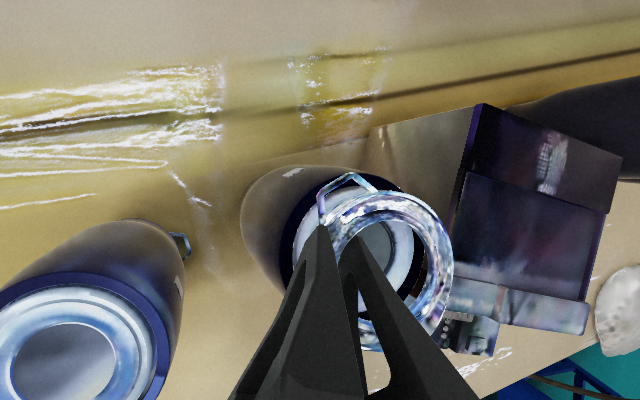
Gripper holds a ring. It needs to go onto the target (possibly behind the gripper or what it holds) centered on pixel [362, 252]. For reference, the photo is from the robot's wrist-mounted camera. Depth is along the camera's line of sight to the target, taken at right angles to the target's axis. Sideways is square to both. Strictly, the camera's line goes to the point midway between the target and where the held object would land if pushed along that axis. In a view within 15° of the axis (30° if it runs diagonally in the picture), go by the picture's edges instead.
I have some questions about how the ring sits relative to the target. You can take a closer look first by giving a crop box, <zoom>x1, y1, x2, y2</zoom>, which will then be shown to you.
<zoom>240, 160, 480, 400</zoom>
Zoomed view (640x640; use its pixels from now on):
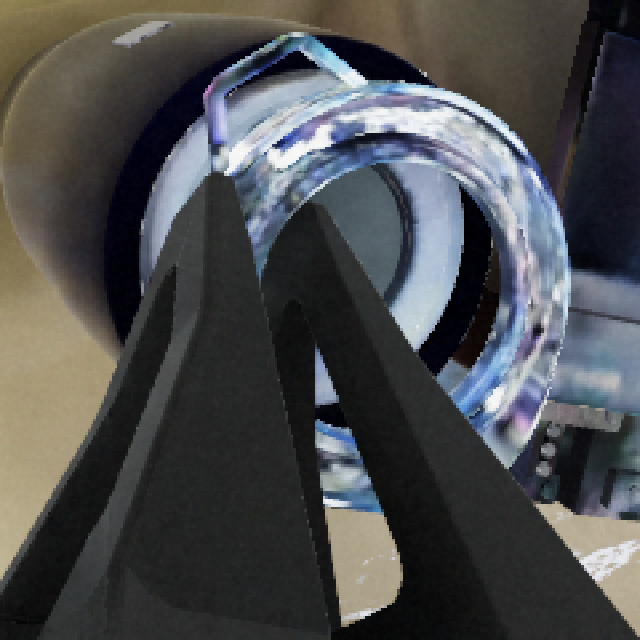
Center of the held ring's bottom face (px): (365, 283)
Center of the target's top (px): (326, 246)
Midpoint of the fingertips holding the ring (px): (249, 207)
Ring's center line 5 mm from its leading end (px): (378, 291)
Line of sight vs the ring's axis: 30 deg
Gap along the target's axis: 8.1 mm
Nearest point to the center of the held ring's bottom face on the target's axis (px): (347, 256)
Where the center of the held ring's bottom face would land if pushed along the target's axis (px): (343, 272)

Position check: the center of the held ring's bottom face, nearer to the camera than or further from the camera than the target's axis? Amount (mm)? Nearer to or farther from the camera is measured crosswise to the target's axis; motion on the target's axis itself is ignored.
Further, 5.2 mm

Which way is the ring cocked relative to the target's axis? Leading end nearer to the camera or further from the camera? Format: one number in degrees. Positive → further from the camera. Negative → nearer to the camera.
0
